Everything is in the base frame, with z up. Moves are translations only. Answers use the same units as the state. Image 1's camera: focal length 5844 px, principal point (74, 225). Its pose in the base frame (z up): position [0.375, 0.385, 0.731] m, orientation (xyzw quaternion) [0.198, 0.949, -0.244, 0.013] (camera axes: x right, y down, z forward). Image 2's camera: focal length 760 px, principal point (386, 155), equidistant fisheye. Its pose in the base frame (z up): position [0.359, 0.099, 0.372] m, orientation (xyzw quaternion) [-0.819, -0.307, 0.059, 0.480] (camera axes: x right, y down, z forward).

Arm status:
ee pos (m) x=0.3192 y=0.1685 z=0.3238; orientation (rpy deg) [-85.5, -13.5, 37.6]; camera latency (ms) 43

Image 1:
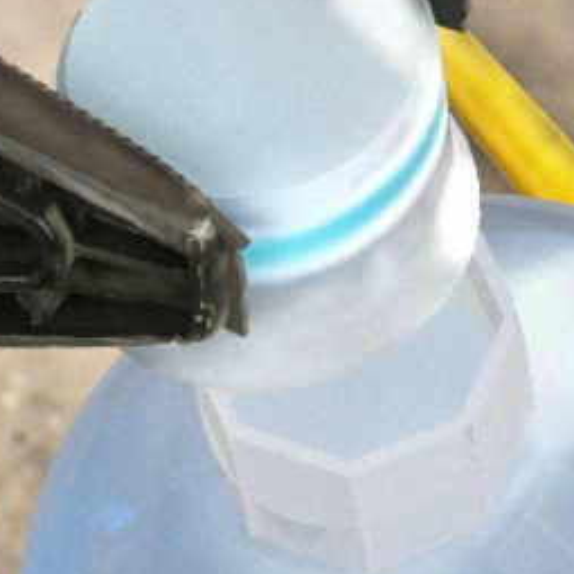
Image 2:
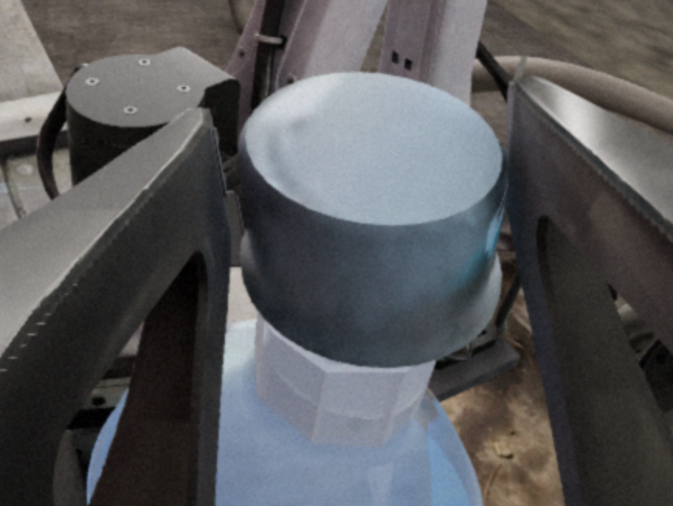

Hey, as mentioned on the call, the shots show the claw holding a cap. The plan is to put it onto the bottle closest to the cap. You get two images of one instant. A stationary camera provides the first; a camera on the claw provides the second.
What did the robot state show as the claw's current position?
x=0.3192 y=0.1685 z=0.3238
